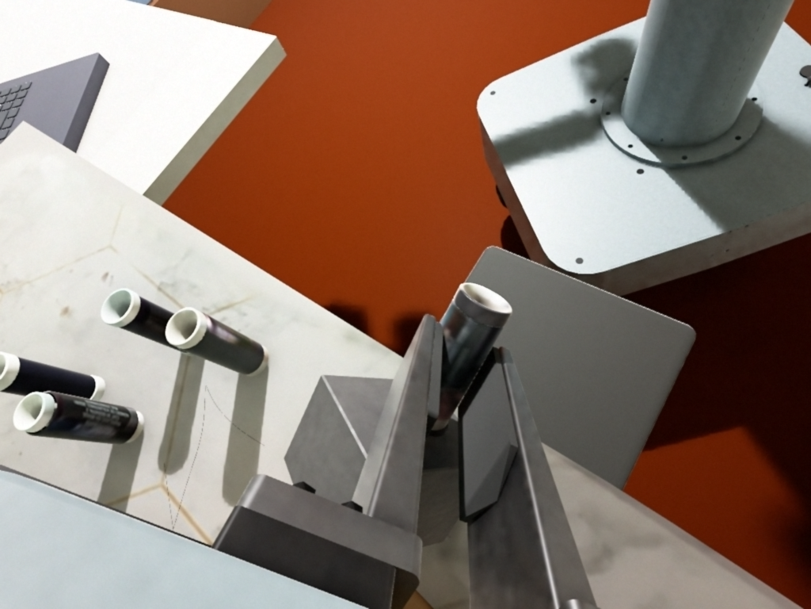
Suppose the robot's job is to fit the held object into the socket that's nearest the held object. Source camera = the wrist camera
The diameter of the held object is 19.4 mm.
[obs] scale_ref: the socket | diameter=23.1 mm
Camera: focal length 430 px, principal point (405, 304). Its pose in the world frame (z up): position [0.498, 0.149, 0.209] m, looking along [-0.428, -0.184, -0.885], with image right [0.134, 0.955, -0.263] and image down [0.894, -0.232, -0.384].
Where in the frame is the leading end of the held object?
(423, 411)

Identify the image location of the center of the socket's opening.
(421, 414)

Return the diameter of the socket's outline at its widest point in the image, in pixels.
61

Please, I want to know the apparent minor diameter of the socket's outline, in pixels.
31

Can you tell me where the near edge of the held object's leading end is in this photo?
(416, 425)

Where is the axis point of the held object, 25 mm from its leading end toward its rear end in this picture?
(452, 360)

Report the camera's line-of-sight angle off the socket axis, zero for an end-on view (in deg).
60.0

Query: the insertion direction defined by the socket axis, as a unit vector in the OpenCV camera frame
[-0.42, 0.85, 0.31]

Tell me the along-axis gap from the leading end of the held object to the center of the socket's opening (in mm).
2

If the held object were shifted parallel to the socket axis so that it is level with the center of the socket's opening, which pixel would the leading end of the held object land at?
(421, 415)

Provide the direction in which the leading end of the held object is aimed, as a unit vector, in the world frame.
[0.52, -0.63, -0.57]

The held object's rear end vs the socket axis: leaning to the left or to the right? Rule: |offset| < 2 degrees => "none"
none

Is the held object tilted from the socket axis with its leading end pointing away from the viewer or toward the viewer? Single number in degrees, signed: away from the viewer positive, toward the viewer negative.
+5.4

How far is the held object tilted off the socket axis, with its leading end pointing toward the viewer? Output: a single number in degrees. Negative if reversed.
-5.4

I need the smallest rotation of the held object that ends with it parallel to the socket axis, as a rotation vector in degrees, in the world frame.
[-4, -4, 1]

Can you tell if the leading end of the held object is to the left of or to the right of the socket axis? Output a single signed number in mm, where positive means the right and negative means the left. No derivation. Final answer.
0

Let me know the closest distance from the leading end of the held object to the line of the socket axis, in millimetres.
1
